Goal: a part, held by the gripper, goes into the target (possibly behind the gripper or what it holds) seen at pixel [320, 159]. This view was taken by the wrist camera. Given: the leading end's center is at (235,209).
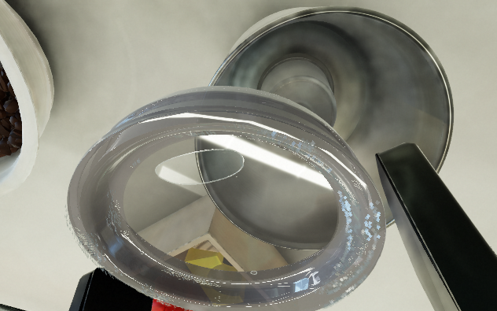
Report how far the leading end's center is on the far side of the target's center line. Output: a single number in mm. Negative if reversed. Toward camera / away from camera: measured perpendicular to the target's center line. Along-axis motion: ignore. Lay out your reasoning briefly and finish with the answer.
Leading end at (235,209), target at (320,159)
Gap along the axis ≈ 10.5 mm
Pushed straight in, it lands at (239,191)
Its miss has a component of 26.0 px away from the camera
Scale that way ≈ 2.68 px/mm
Offset = 26.0 / 2.68 = 9.7 mm
Answer: 9.7
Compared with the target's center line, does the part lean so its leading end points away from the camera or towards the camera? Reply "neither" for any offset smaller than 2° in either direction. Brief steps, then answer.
If it were straight, the part would be seen about 37° from end-on
It's seen about 46° from end-on
Its tail end leans 46 - 37 = 9° away from the camera, so its leading end points towards the camera
Answer: towards
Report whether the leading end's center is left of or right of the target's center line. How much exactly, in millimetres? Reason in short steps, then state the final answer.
Leading end at (235,209), target at (320,159)
Gap along the axis ≈ 10.5 mm
Pushed straight in, it lands at (239,191)
Its miss has a component of 82.7 px left
Scale that way ≈ 3.05 px/mm
Offset = 82.7 / 3.05 = 27.1 mm
Answer: 27.1 mm left
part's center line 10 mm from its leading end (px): (232,235)
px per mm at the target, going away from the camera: 2.9
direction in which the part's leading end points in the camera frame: [-0.01, -0.65, 0.76]
